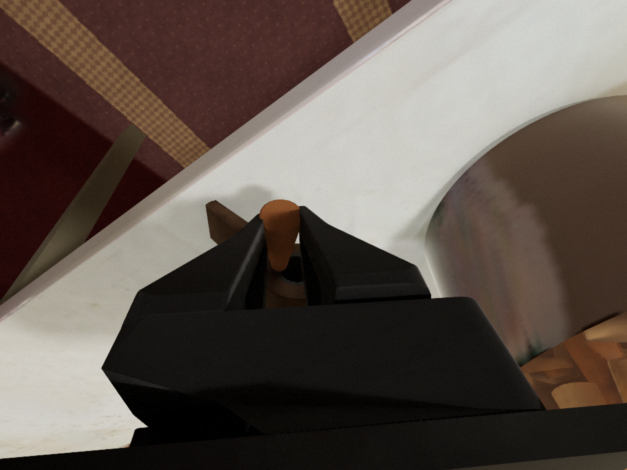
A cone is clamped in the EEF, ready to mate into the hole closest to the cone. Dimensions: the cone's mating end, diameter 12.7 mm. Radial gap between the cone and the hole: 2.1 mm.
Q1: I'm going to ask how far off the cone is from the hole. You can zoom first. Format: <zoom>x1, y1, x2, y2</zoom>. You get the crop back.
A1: <zoom>190, 150, 350, 310</zoom>
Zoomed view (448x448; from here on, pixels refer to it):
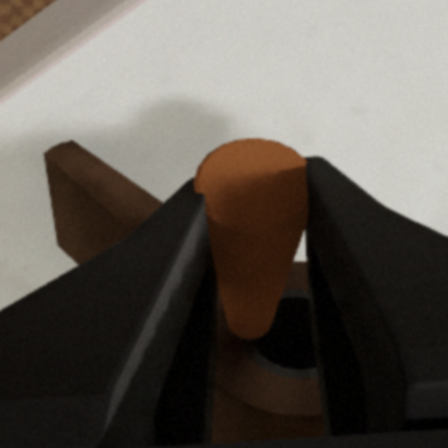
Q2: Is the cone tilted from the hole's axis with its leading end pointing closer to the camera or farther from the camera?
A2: farther
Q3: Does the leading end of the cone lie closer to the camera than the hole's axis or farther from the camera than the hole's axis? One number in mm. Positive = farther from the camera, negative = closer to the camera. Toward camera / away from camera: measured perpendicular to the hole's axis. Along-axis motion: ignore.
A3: -0.1
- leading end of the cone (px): [249, 323]
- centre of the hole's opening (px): [298, 331]
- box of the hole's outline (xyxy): [250, 297, 344, 369]
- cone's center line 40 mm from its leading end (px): [256, 181]
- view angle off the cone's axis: 30°
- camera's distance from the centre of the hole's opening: 16.0 cm
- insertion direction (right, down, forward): [-0.11, 0.73, 0.67]
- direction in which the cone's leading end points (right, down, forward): [-0.11, 0.58, 0.81]
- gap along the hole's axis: 1.3 mm
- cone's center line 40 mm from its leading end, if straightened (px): [259, 142]
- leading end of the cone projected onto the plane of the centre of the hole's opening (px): [249, 328]
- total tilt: 11°
